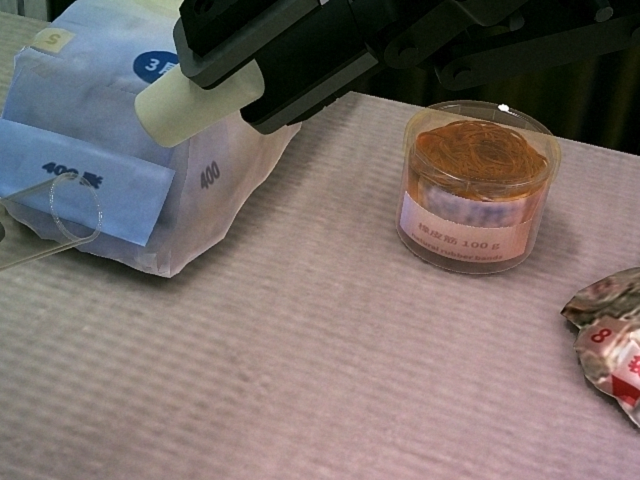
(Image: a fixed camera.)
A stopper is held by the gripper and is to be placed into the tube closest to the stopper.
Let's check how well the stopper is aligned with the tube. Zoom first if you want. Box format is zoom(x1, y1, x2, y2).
zoom(0, 0, 330, 330)
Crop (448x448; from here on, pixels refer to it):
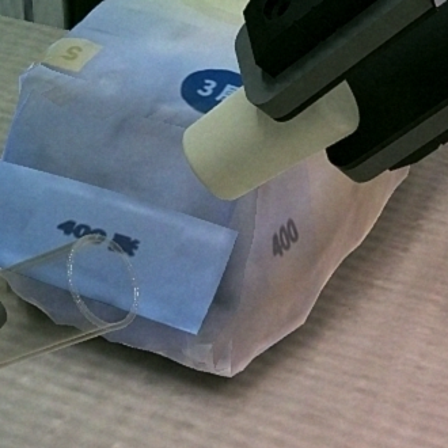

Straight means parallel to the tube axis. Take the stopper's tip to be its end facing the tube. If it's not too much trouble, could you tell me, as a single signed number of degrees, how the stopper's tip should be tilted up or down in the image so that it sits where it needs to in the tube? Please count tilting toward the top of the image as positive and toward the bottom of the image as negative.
+11°

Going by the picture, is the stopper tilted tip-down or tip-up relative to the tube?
tip-down
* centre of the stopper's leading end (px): [208, 165]
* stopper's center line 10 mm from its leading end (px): [248, 139]
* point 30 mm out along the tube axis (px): [217, 240]
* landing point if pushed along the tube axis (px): [80, 217]

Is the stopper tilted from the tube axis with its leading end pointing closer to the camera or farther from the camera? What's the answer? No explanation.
closer
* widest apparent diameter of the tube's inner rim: 86 px
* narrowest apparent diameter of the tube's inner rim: 56 px
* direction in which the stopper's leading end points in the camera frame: [-0.81, 0.46, 0.37]
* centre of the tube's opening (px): [106, 281]
